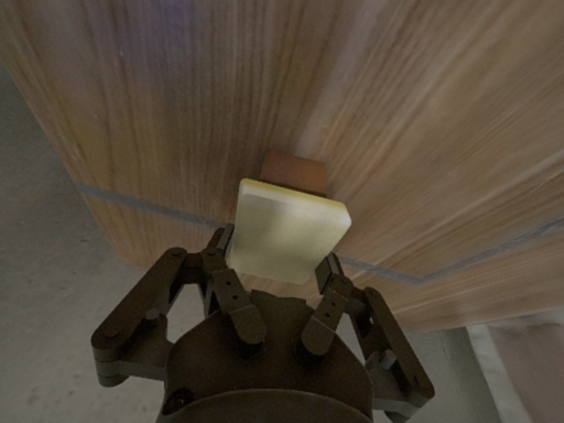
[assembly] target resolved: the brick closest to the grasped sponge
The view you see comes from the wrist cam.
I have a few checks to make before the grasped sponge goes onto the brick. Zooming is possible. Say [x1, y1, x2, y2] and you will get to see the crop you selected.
[180, 100, 370, 290]
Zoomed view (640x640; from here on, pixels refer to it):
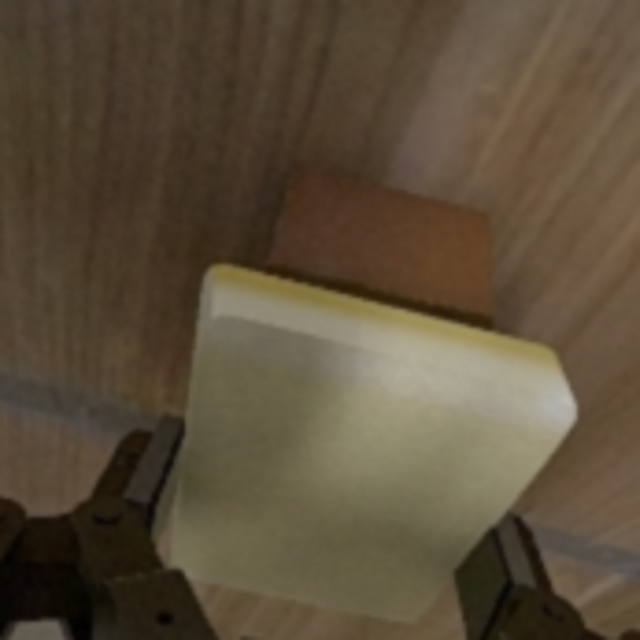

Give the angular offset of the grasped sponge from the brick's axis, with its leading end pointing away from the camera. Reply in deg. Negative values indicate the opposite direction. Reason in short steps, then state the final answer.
Leading end at [330, 450]
10 mm back along its center line: [326, 484]
If it were straight, that would be at [325, 485]
The difference has a component of 1.0 px closer to the camera
At about 2.21 px/mm, that's 1.0 / 2.21 = 0.5 mm
Its tail end leans asin(0.5 / 10) = 3° that way, so its leading end points farther from the camera
Answer: +3

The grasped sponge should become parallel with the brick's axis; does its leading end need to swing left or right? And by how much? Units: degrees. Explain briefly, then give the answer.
Leading end at [330, 450]
10 mm back along its center line: [326, 484]
If it were straight, that would be at [325, 485]
The difference has a component of 0.3 px right
At about 4.18 px/mm, that's 0.3 / 4.18 = 0.1 mm
Its tail end leans asin(0.1 / 10) = 1° that way, so its leading end points left
Answer: right, 1 degree

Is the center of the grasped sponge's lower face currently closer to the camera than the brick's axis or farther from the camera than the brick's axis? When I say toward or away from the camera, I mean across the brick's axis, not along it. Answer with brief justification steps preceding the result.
Leading end at [330, 450], brick at [335, 422]
Gap along the axis ≈ 15.1 mm
Pushed straight on, it lands at [337, 402]
Its miss has a component of 19.6 px closer to the camera
Scale that way ≈ 2.27 px/mm
Offset = 19.6 / 2.27 = 8.6 mm
Answer: closer

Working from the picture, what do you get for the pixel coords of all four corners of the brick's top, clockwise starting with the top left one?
[266, 260], [498, 317], [380, 526], [223, 493]

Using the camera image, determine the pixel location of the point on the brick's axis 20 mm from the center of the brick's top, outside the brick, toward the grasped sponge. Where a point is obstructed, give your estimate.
[326, 485]

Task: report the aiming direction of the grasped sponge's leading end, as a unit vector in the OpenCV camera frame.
[0.10, -0.73, 0.68]

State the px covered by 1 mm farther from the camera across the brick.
2.2
